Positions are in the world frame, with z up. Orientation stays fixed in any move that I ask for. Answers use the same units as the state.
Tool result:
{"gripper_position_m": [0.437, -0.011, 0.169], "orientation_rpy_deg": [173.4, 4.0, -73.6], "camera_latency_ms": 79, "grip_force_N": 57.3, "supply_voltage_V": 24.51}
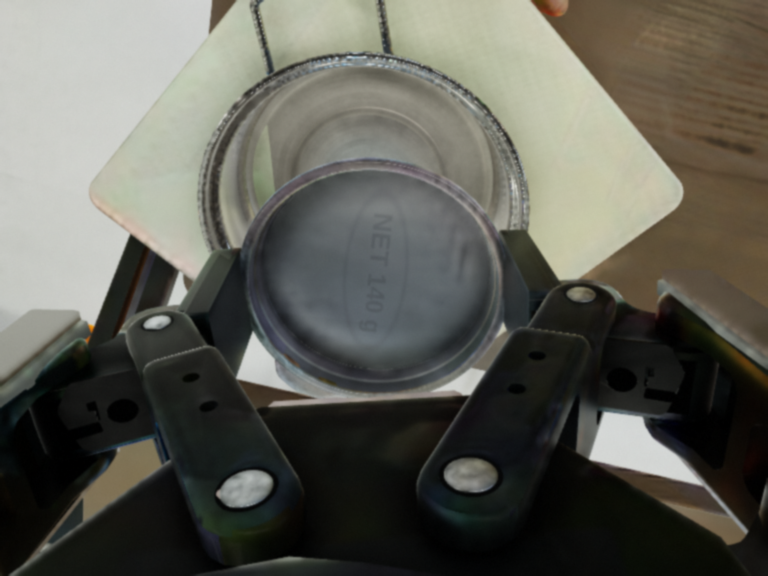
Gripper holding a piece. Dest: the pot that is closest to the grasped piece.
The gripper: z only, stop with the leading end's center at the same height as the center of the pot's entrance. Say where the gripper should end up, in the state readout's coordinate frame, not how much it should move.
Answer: [0.437, -0.011, 0.135]
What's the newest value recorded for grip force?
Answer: 57.3 N
